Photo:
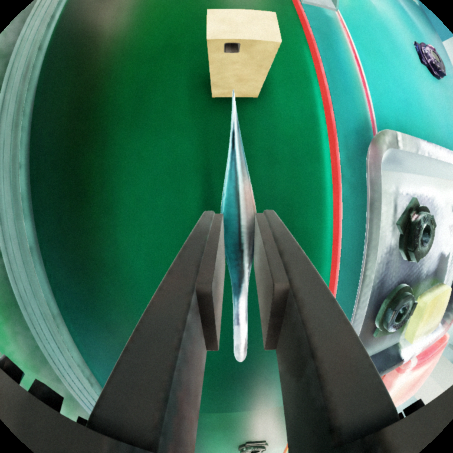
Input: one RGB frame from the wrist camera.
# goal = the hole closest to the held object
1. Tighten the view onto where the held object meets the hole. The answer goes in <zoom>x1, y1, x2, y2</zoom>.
<zoom>140, 10, 320, 190</zoom>
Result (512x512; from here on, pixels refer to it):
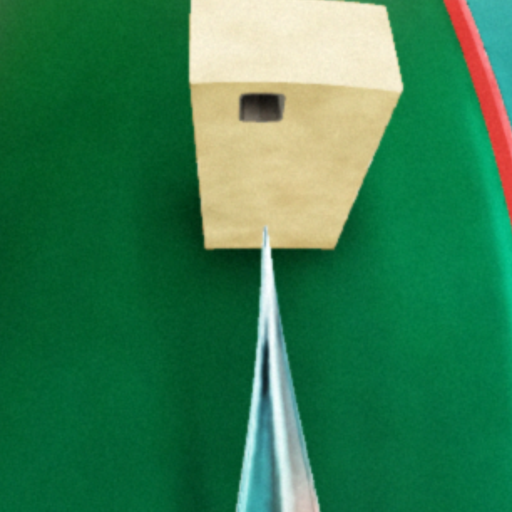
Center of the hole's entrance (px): (261, 107)
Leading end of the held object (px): (264, 230)
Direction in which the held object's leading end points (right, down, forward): [-0.04, -0.98, -0.21]
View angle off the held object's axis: 65°
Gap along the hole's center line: 24.1 mm
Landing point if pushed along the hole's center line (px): (258, 102)
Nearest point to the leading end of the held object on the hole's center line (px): (268, 235)
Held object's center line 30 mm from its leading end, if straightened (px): (272, 441)
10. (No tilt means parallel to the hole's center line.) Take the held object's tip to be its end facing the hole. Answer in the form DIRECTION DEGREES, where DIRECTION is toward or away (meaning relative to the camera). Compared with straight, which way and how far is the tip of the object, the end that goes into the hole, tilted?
toward 2
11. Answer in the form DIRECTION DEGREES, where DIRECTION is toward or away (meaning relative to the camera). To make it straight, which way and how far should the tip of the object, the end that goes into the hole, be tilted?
away 2
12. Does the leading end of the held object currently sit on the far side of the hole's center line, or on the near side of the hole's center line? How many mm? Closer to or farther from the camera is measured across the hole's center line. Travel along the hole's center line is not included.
Near side, 1.6 mm
